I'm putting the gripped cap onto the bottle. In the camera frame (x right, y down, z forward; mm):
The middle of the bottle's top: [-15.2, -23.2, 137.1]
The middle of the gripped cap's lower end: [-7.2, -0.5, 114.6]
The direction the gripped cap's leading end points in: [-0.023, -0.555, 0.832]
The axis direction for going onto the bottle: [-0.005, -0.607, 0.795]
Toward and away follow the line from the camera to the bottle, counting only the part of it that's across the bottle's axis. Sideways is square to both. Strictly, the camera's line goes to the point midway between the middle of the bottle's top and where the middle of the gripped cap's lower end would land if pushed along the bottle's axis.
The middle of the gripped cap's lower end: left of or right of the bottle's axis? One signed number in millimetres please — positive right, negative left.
8.5
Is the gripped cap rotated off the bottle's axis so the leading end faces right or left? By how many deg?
0°
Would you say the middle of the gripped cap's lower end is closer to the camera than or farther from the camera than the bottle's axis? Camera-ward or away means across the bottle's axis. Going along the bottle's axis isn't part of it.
Farther
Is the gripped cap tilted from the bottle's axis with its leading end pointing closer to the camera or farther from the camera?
Farther
